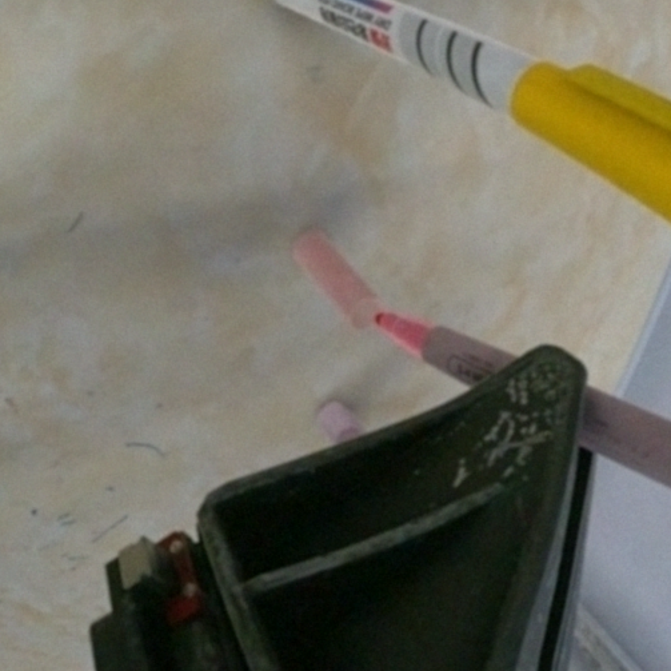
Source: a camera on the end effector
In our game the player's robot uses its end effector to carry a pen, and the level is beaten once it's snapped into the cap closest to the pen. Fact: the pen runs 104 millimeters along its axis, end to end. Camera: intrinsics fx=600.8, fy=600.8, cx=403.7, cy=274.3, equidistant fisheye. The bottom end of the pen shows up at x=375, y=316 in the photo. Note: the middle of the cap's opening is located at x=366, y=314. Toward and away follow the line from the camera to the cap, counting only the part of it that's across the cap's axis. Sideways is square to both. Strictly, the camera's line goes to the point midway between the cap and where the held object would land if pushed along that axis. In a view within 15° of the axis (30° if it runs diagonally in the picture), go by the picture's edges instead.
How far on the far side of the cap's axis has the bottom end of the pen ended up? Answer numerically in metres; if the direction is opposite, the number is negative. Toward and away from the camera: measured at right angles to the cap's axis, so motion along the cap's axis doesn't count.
-0.0039
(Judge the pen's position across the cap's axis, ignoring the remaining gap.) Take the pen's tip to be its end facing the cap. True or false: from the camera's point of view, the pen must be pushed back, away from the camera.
True
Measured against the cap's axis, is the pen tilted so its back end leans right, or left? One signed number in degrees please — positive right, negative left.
15
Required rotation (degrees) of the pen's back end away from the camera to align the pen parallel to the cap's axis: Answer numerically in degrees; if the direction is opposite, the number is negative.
11
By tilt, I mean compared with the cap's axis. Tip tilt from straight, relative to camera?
11° away from the camera.
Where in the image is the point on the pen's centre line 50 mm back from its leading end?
x=504, y=377
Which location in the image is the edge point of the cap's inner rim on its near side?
x=359, y=305
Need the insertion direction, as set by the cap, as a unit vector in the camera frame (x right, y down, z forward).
[-0.53, -0.54, 0.65]
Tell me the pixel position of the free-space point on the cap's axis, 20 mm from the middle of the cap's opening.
x=402, y=355
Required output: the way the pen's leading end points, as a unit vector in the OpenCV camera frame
[-0.63, -0.24, 0.74]
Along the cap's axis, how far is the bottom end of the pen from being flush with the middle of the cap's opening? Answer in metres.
0.0061 m
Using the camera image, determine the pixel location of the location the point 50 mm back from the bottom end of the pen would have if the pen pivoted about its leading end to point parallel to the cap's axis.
x=480, y=434
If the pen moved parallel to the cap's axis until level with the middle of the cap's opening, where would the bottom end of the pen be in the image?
x=365, y=304
